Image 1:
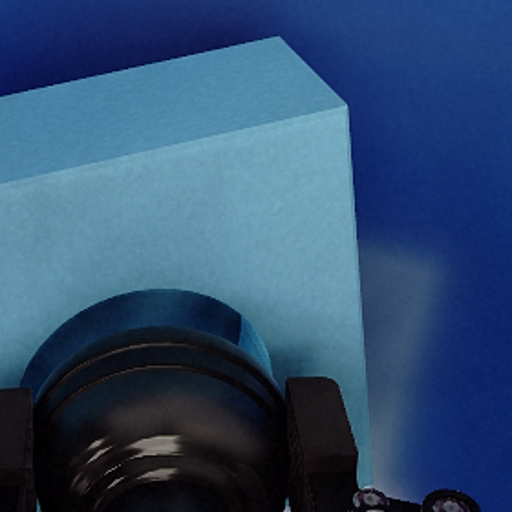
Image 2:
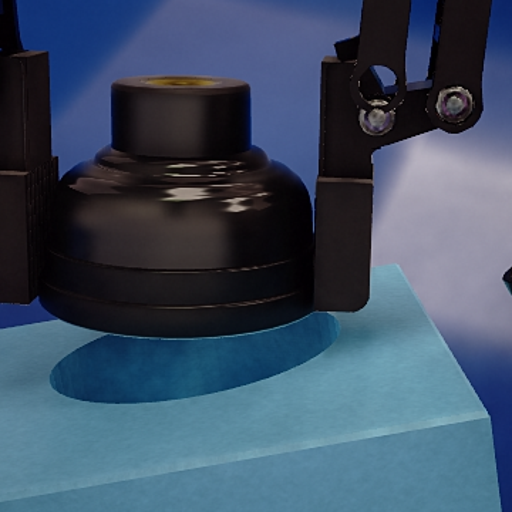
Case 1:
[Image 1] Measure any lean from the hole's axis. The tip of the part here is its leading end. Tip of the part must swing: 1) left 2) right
1
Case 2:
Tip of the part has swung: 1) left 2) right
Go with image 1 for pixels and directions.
2
